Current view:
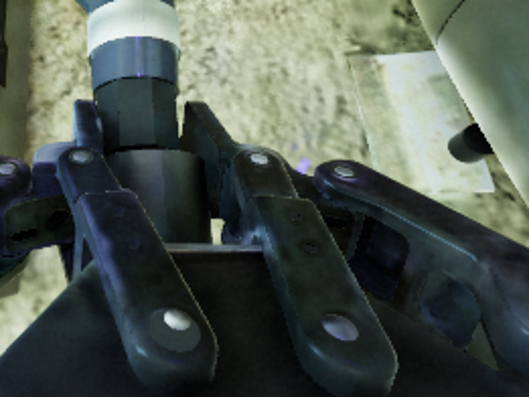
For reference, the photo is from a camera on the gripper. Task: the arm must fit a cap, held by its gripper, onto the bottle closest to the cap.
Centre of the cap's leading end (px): [149, 164]
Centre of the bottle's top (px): [138, 156]
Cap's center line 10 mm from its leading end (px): [151, 197]
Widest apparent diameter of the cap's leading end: 109 px
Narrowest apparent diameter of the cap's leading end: 29 px
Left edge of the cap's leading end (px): [96, 165]
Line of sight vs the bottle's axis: 73.8°
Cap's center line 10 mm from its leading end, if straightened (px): [151, 197]
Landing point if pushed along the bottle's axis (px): [148, 153]
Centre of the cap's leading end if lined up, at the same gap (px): [139, 167]
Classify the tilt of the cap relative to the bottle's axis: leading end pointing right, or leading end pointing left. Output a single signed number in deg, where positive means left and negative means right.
-0.3
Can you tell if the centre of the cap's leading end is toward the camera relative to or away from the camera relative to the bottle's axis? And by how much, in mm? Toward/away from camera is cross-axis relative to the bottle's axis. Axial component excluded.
Can't tell exactly from this view: probably between 5 mm toward and 5 mm away. A closer look or another angle would help.
